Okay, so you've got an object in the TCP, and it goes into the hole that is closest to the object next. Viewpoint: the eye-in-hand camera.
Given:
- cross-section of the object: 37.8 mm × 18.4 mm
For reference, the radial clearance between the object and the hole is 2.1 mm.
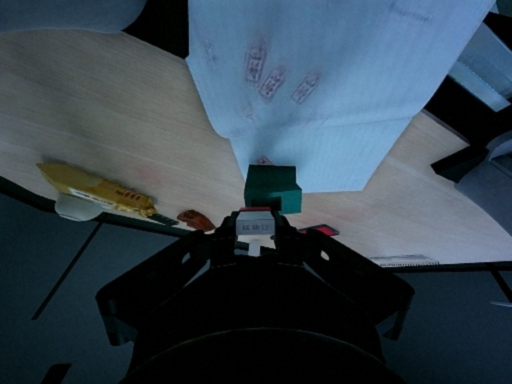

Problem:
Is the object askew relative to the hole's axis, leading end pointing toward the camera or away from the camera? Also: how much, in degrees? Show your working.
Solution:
Leading end at (255, 214)
50 mm back along its center line: (255, 223)
If it were straight, that would be at (256, 240)
The difference has a component of 14.7 px toward the camera
At about 0.84 px/mm, that's 14.7 / 0.84 = 17.5 mm
Its tail end leans asin(17.5 / 50) = 20° that way, so its leading end points away from the camera
Final answer: away, 20°
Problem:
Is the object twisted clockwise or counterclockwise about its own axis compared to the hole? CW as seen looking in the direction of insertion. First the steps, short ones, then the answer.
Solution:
Across its leading end, its midline runs from (240, 214) to (269, 214)
Matched to the hole, that would run from (240, 215) to (269, 212)
So it's rolled about 5° clockwise
Final answer: clockwise
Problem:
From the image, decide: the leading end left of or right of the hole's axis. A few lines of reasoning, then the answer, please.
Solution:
Leading end at (255, 214), hole at (266, 205)
Gap along the axis ≈ 14.8 mm
Pushed straight in, it lands at (254, 208)
Its miss has a component of 11.9 px left
Scale that way ≈ 0.72 px/mm
Offset = 11.9 / 0.72 = 16.5 mm
Final answer: left
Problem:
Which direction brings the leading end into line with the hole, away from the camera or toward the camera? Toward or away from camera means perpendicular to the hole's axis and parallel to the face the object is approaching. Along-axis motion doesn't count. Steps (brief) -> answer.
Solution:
Leading end at (255, 214), hole at (266, 205)
Gap along the axis ≈ 14.8 mm
Pushed straight in, it lands at (254, 208)
Its miss has a component of 2.3 px away from the camera
Scale that way ≈ 0.63 px/mm
Offset = 2.3 / 0.63 = 3.7 mm
Final answer: toward
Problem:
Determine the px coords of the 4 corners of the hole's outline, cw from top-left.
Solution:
(250, 199), (281, 196), (281, 210), (252, 213)
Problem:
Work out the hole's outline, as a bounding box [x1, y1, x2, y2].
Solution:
[250, 196, 281, 213]
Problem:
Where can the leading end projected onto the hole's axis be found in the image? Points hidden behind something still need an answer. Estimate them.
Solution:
(267, 210)
